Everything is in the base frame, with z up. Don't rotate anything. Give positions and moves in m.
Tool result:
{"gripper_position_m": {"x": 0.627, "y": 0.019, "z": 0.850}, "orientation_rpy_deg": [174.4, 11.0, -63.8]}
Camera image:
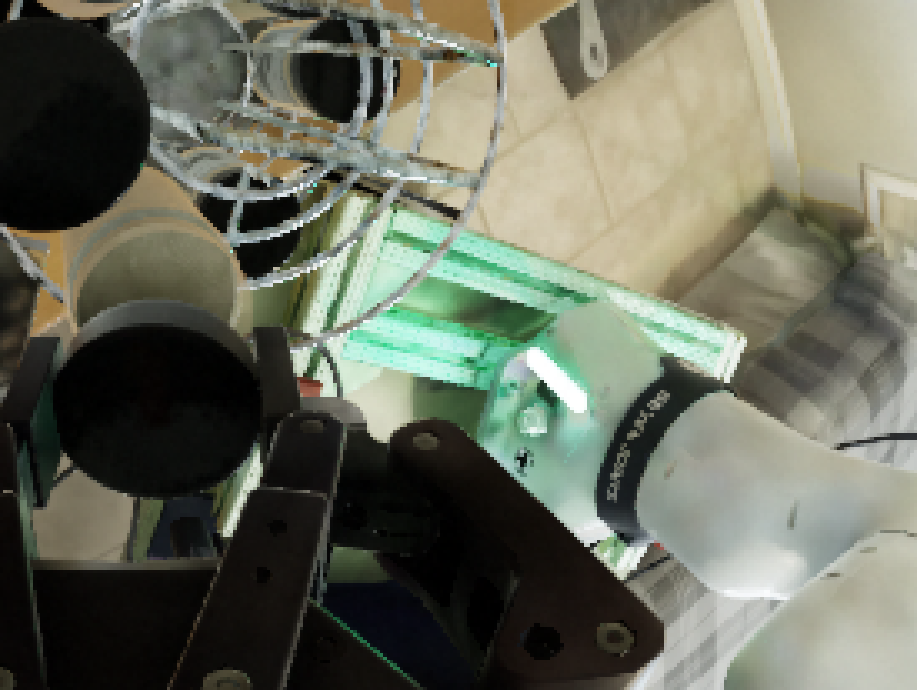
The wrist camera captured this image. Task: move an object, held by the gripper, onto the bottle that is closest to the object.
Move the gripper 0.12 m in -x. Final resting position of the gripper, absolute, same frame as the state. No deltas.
{"x": 0.507, "y": 0.019, "z": 0.850}
